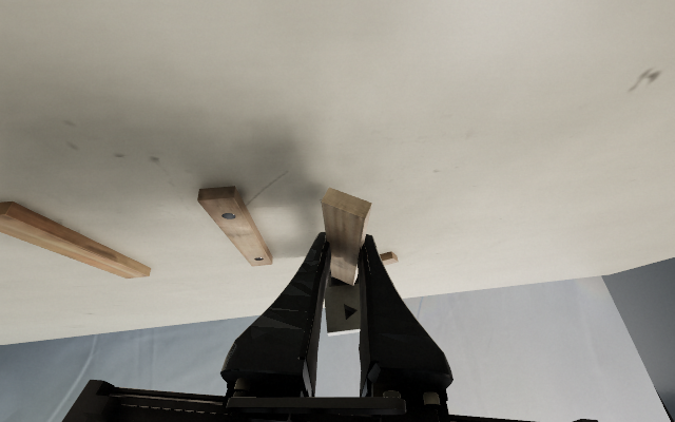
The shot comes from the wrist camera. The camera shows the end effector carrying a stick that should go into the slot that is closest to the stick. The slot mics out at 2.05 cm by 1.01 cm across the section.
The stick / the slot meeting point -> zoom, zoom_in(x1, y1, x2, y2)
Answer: zoom_in(280, 210, 390, 320)
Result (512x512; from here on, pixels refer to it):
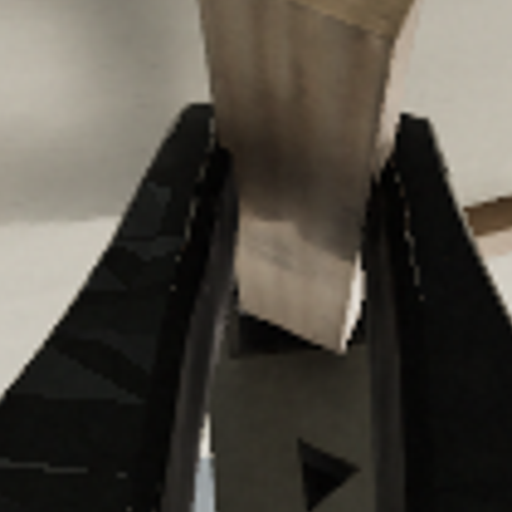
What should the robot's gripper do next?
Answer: Twist the stick 31° anticlockwise, as seen from its back end. Then guide it straight in.
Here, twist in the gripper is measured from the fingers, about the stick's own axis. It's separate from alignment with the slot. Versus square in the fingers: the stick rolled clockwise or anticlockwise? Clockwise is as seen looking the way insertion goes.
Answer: clockwise
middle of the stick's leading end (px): (299, 310)
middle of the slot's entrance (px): (301, 311)
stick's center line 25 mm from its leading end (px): (300, 266)
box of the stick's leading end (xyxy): [239, 267, 358, 355]
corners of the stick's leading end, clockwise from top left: (258, 267), (358, 312), (341, 355), (239, 308)
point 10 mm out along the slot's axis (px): (303, 295)
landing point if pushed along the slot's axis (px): (298, 312)
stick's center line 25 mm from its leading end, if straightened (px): (303, 265)
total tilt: 1°
